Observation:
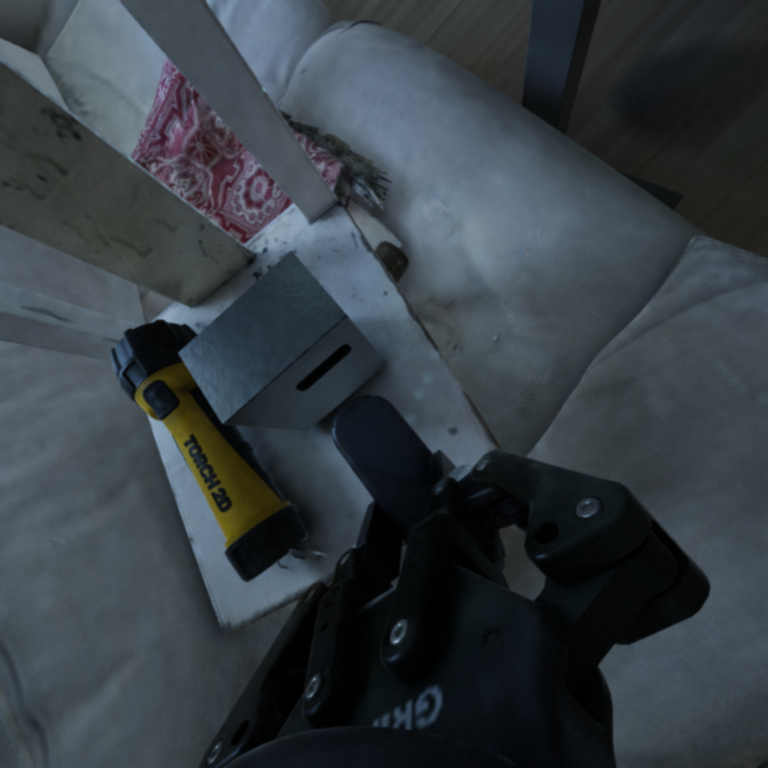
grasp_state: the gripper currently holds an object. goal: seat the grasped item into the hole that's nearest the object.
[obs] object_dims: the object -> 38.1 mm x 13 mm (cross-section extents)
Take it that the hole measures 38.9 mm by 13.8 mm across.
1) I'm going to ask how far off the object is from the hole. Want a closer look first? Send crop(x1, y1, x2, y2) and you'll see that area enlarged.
crop(210, 260, 460, 510)
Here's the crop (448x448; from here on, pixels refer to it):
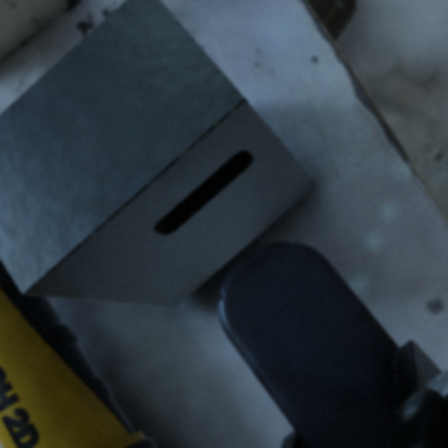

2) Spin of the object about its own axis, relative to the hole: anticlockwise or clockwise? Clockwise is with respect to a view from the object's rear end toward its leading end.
clockwise

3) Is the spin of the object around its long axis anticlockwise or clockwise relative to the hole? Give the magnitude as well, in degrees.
clockwise, 9 deg

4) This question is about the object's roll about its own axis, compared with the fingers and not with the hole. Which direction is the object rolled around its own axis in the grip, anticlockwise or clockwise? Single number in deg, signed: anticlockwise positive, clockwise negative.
-18

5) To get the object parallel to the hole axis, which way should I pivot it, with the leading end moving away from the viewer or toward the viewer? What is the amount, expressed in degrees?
away, 1 deg

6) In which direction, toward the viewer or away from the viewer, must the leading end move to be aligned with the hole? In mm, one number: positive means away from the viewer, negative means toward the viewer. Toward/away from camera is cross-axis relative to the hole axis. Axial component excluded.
-3.8

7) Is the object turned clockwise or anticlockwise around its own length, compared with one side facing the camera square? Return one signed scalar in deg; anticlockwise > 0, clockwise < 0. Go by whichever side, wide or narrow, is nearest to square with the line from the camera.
1
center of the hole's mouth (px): (204, 193)
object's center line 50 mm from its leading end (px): (348, 390)
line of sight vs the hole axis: 65 deg
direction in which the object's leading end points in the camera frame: [-0.61, -0.74, 0.26]
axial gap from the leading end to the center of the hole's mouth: 25.0 mm
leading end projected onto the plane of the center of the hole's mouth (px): (202, 201)
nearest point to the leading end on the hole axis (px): (250, 252)
